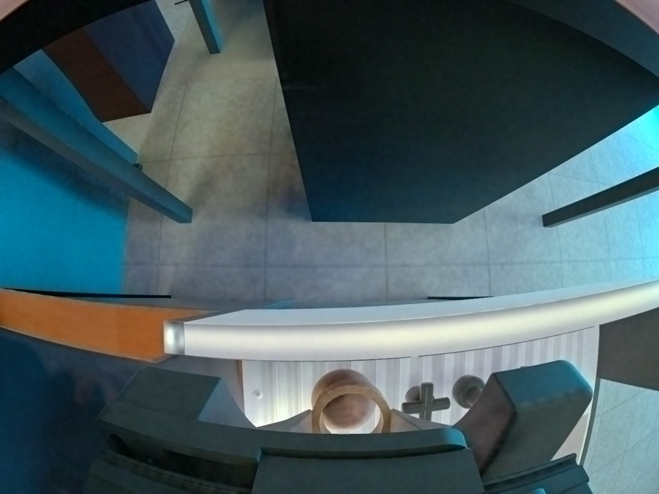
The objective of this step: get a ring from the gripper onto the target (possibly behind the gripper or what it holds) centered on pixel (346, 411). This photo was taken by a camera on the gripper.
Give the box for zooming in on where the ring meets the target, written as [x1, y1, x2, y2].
[300, 360, 410, 470]
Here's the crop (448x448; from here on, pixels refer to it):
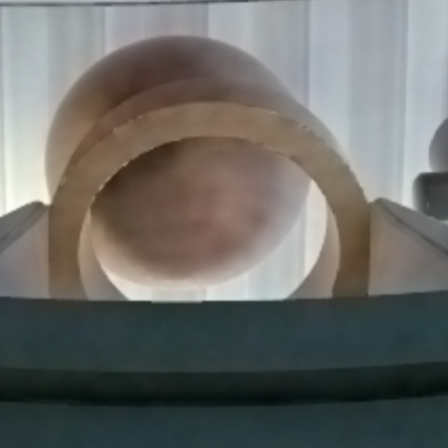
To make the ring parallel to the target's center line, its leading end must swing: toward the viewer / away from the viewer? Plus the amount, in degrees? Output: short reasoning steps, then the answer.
If it were straight, the ring would be seen about 24° from end-on
It's seen about 18° from end-on
Its back end leans 24 - 18 = 6° toward the viewer, so its leading end points away from the viewer
Answer: toward, 6 degrees
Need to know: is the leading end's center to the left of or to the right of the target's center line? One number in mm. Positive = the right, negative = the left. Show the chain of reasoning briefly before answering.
Leading end at (208, 220), target at (191, 210)
Gap along the axis ≈ 4.4 mm
Pushed straight on, it lands at (204, 208)
Its miss has a component of 13.5 px to the right
Scale that way ≈ 7.28 px/mm
Offset = 13.5 / 7.28 = 1.9 mm
Answer: 1.9
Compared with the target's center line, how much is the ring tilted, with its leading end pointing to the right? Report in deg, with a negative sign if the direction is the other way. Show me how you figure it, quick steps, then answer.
Leading end at (208, 220)
10 mm back along its center line: (208, 243)
If it were straight, that would be at (216, 249)
The difference has a component of 6.1 px to the left
At about 7.91 px/mm, that's 6.1 / 7.91 = 0.8 mm
Its back end leans asin(0.8 / 10) = 5° that way, so its leading end points to the right
Answer: 5
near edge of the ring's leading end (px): (170, 81)
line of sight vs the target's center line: 23 degrees
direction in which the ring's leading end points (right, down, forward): [0.06, 0.24, 0.97]
